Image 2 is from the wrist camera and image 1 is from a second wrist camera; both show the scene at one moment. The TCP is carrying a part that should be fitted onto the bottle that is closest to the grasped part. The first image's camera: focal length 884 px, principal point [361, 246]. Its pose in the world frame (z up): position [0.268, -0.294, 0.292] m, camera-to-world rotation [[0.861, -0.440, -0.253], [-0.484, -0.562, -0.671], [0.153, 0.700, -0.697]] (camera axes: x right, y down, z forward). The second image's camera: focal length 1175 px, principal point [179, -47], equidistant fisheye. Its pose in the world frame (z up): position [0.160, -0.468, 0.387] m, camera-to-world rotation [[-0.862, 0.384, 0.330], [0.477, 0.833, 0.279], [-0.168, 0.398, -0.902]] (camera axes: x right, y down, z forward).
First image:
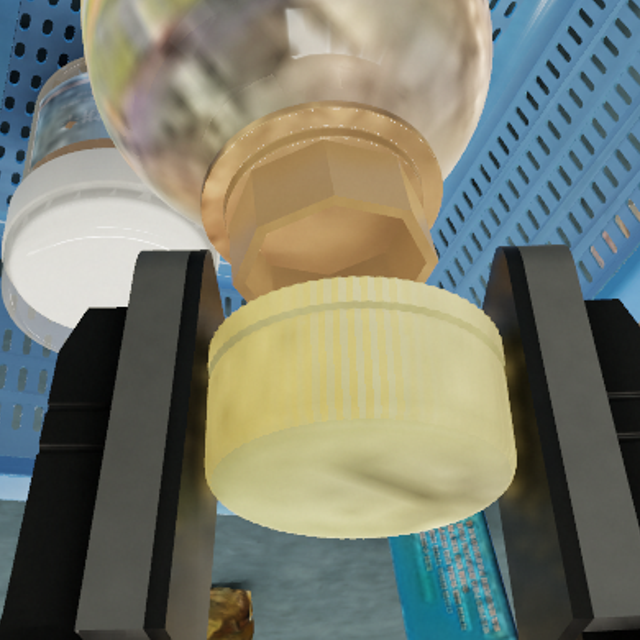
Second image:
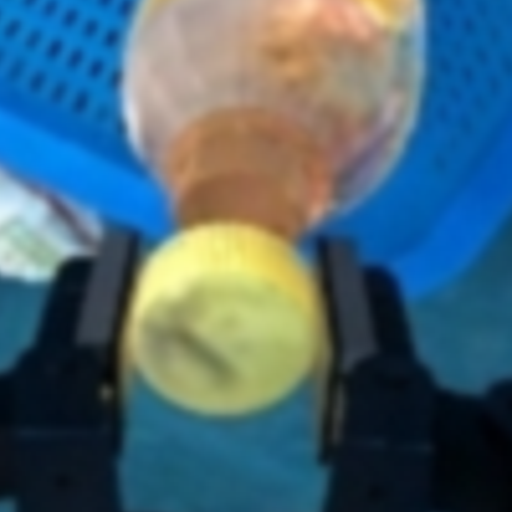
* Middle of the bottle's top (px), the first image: [337, 272]
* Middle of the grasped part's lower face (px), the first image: [356, 358]
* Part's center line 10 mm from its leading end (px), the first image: [358, 448]
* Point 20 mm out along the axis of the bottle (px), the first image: [363, 409]
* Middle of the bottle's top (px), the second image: [238, 220]
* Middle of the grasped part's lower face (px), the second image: [226, 300]
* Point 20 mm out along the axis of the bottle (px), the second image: [222, 292]
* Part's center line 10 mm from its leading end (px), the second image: [225, 333]
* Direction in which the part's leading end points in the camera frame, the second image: [0.04, -0.28, 0.96]
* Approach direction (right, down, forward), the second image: [0.17, -0.40, 0.90]
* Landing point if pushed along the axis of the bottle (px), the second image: [238, 240]
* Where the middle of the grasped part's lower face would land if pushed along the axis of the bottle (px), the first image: [334, 246]
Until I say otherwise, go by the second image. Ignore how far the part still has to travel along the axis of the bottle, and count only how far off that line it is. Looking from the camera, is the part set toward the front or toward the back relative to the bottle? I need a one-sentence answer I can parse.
It is set toward the back.
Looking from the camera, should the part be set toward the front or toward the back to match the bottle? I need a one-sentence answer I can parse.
It should be set toward the front.
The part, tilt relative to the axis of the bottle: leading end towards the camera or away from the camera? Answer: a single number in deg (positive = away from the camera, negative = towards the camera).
9
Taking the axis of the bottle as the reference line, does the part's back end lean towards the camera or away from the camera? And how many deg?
9 degrees towards
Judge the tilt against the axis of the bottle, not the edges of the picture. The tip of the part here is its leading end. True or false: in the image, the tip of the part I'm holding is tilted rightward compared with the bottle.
False
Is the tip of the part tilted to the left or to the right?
The tip is tilted to the left.
